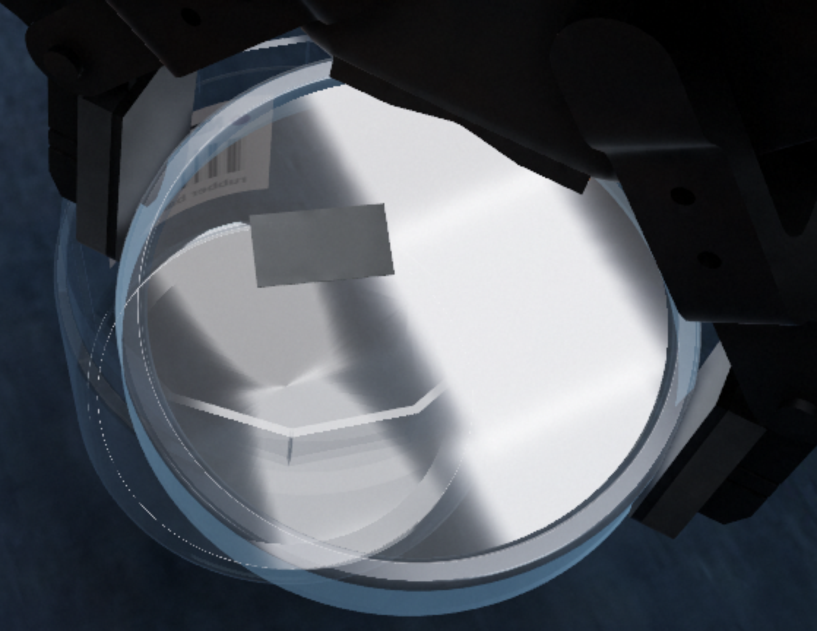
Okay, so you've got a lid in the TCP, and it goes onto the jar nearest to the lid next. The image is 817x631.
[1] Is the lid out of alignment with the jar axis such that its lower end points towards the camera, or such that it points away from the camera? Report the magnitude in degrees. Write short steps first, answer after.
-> Lower end at (399, 338)
10 mm back along its center line: (405, 311)
If it were straight, that would be at (406, 306)
The difference has a component of 5.1 px towards the camera
At about 6.08 px/mm, that's 5.1 / 6.08 = 0.8 mm
Its top leans asin(0.8 / 10) = 5° that way, so its lower end points away from the camera
So: 5° away
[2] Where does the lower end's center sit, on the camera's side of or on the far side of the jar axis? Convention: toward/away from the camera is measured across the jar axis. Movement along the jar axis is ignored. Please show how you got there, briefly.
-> Lower end at (399, 338), jar at (300, 220)
Gap along the axis ≈ 9.0 mm
Pushed straight on, it lands at (393, 364)
Its miss has a component of 127.4 px towards the camera
Scale that way ≈ 5.49 px/mm
Offset = 127.4 / 5.49 = 23.2 mm
So: camera's side
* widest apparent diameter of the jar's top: 466 px
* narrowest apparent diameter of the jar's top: 393 px
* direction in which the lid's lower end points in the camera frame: [-0.01, 0.39, 0.92]
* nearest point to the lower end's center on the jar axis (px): (303, 191)
